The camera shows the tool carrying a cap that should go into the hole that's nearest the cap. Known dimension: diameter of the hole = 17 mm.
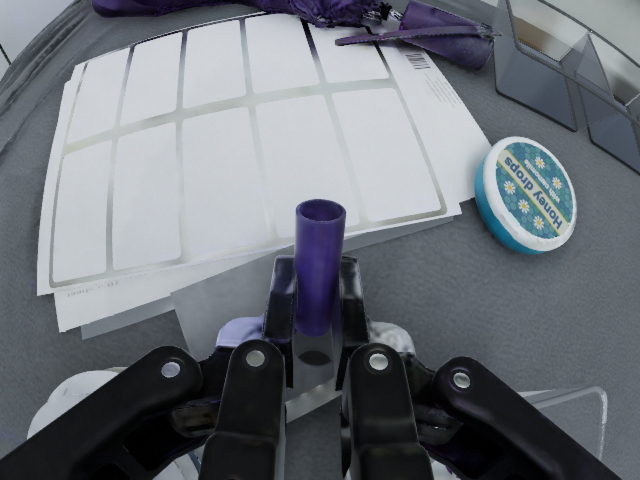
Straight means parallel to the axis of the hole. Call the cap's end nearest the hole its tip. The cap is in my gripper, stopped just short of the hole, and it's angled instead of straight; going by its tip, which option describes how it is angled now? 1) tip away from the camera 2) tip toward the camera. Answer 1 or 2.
2

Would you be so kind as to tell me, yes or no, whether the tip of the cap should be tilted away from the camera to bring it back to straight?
Yes

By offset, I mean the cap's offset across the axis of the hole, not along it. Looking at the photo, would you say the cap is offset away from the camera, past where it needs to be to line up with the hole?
Yes

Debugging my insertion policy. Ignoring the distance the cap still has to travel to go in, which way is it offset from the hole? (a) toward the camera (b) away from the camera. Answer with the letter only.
b

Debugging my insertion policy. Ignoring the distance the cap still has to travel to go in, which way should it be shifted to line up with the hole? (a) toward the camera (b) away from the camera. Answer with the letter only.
a

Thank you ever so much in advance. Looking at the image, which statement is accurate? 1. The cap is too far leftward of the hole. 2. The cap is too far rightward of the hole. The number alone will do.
1

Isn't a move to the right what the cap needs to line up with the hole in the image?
Yes
